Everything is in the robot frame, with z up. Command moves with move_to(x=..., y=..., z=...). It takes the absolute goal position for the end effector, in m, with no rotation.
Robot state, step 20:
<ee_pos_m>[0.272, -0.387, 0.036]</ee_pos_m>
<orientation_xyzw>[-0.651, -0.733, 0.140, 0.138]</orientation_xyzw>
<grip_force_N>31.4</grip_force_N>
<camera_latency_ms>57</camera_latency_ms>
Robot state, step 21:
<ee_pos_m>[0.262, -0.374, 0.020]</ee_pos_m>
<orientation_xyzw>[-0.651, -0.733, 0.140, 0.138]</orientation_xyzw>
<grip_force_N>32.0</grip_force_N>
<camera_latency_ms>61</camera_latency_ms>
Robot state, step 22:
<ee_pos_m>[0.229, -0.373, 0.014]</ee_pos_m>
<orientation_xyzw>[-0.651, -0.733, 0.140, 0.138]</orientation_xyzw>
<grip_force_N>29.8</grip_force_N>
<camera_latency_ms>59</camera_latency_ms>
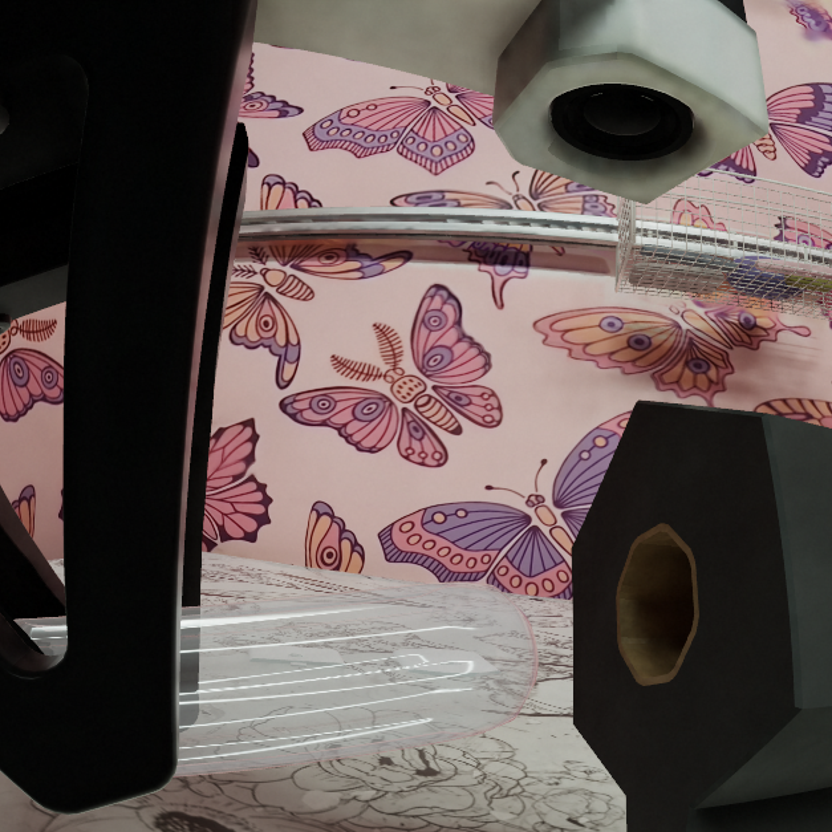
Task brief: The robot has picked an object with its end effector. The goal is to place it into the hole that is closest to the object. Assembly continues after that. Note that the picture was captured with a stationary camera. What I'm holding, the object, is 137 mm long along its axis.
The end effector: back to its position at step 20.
move_to(x=0.272, y=-0.387, z=0.036)
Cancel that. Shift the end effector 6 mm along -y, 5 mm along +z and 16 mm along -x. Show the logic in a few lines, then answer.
Now at [0.229, -0.373, 0.014]
Move by [-0.016, -0.006, 0.005]
x: 0.229 - 0.016 = 0.213
y: -0.373 - 0.006 = -0.379
z: 0.014 + 0.005 = 0.019
Final answer: move_to(x=0.213, y=-0.379, z=0.019)
